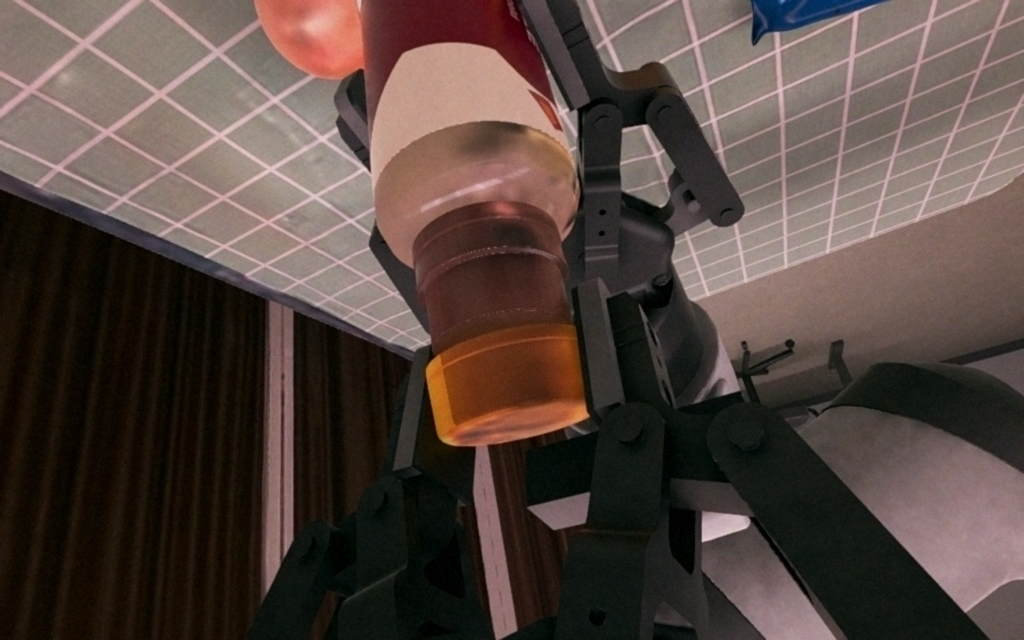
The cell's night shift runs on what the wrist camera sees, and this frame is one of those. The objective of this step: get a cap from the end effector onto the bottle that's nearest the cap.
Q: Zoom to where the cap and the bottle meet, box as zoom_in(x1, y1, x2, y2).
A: zoom_in(320, 170, 620, 470)
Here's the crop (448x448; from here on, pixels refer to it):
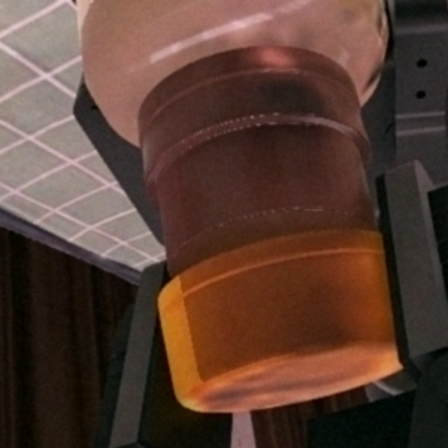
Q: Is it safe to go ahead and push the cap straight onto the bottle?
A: Not yet. Tilt the cap's rear end 4 degrees toward the viewer, pivoting on its leading end. Shift the cap 0.1 cm to the left. Then push it straight on.
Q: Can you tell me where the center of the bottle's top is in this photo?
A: [274, 258]
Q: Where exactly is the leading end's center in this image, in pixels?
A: [282, 280]
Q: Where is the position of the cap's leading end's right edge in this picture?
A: [403, 253]
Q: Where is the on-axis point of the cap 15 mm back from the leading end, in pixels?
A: [302, 371]
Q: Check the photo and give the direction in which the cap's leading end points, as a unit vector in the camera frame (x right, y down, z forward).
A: [-0.21, -0.91, 0.36]
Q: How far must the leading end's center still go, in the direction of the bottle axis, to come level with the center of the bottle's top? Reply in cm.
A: 0.4 cm
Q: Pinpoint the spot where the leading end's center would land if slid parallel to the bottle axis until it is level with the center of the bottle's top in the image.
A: [277, 258]
